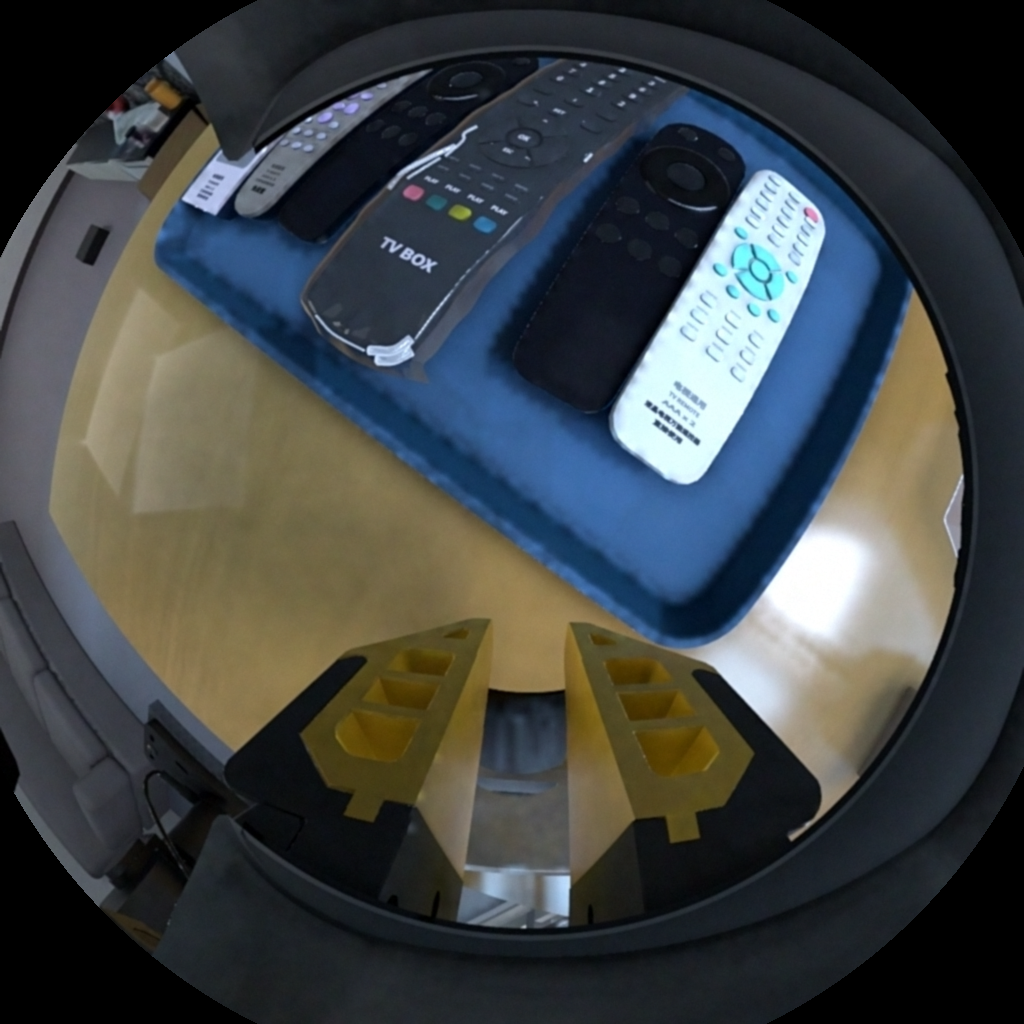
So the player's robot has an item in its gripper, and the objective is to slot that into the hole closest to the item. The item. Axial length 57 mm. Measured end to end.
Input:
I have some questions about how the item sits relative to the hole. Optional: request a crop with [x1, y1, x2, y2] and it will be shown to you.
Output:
[460, 650, 620, 810]
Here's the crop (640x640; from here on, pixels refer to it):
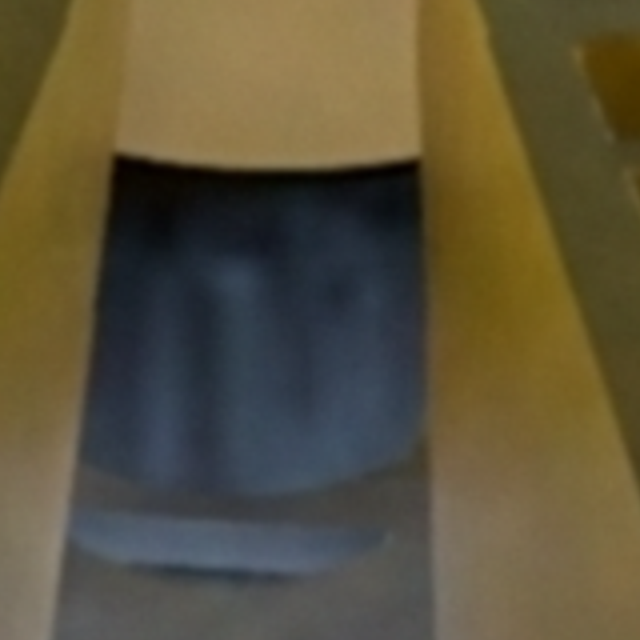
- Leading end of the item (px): (210,465)
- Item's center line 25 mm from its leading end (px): (217,364)
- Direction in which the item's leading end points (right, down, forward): [-0.02, 0.83, 0.55]
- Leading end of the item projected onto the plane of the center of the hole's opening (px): (208,533)
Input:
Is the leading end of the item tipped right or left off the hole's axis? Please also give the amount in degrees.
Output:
0°
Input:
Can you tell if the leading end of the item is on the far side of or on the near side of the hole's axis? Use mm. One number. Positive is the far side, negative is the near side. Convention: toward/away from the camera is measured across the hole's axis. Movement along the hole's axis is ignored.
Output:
2.1
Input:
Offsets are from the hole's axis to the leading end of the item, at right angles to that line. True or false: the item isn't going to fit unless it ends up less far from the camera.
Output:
True
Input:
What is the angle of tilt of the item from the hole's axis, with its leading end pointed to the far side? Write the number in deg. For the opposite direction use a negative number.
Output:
-1
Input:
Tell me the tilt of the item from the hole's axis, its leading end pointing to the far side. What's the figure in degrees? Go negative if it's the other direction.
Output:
-1
